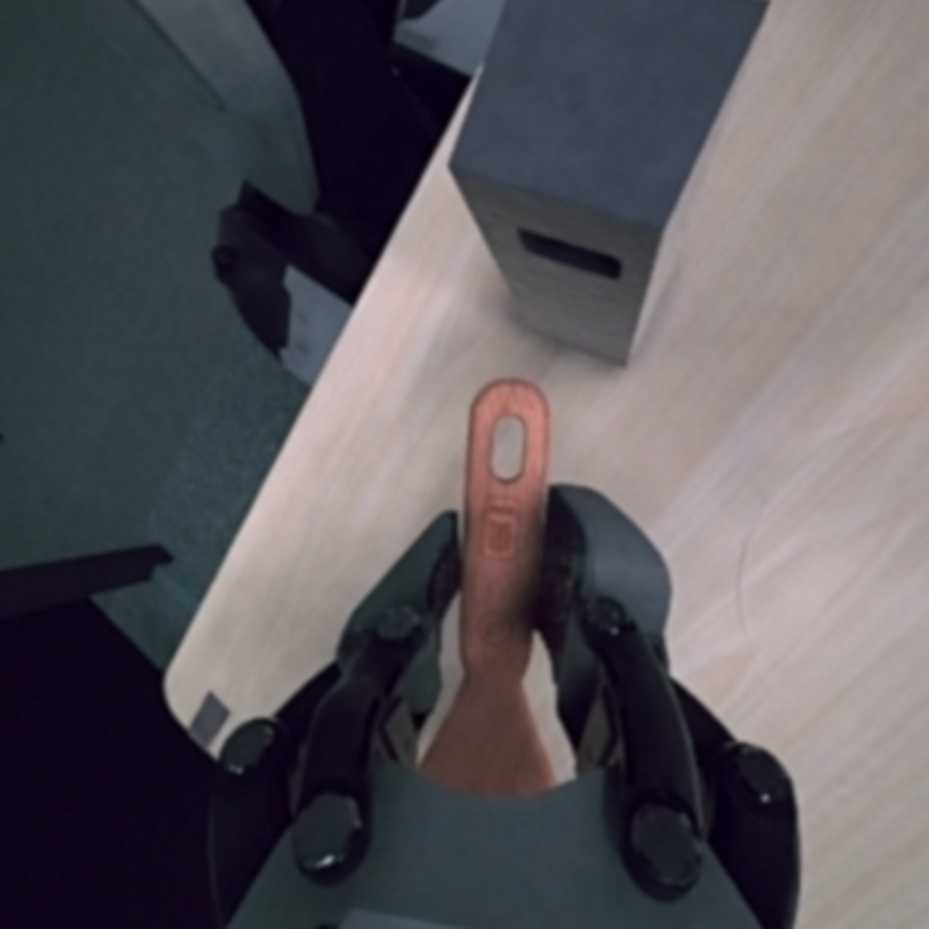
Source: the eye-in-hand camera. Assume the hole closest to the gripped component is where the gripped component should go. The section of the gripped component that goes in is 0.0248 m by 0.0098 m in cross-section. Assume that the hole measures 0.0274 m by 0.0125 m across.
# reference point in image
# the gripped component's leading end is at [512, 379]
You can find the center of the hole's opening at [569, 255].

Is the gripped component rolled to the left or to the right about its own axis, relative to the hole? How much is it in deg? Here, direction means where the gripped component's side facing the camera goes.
14° right
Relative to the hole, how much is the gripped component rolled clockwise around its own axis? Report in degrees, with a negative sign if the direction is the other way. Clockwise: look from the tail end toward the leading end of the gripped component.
14
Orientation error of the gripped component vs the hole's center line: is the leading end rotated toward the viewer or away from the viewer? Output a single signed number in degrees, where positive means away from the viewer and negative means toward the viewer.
1
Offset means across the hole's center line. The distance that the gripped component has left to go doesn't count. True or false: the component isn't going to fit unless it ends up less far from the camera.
True
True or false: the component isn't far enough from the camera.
False
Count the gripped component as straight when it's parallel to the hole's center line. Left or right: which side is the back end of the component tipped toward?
Right
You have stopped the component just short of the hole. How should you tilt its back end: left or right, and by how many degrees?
Left, 20°
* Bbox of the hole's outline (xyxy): [517, 228, 622, 279]
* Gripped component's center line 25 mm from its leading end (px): [506, 462]
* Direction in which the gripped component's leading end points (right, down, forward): [0.06, -0.98, -0.17]
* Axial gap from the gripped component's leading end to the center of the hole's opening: 31.1 mm
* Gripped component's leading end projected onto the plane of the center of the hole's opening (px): [556, 275]
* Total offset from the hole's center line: 15.2 mm
